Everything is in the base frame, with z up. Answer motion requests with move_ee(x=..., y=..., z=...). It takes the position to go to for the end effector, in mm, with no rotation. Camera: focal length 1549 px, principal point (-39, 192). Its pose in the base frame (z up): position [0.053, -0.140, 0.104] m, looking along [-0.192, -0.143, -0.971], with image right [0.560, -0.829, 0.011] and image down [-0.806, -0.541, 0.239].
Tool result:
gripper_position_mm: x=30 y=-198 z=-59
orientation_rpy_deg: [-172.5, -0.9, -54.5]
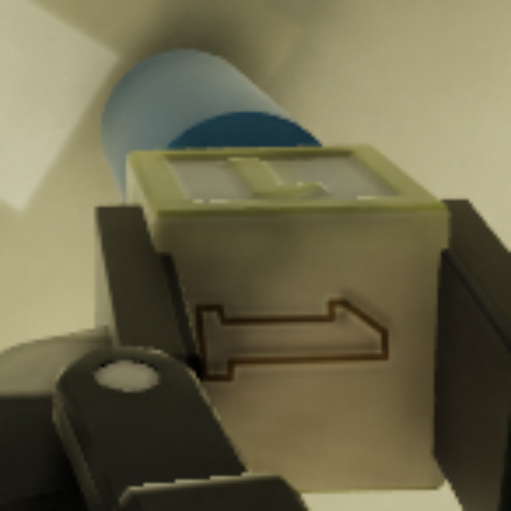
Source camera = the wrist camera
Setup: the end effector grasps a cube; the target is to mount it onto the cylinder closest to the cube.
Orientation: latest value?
[-172.5, -0.9, -54.5]
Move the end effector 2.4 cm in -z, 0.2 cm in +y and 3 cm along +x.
move_ee(x=60, y=-196, z=-83)
